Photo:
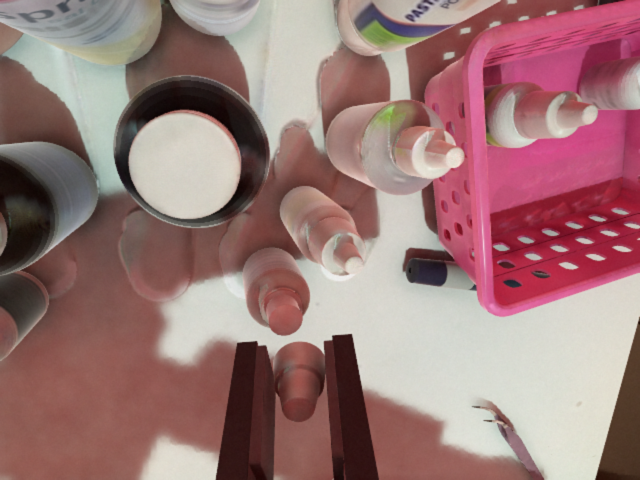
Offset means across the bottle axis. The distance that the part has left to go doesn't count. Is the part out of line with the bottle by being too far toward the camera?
No
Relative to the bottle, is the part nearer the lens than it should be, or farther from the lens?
Farther
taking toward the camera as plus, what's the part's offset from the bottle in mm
-7.1 mm
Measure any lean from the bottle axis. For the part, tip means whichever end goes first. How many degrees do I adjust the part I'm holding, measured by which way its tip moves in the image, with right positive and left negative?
-12°
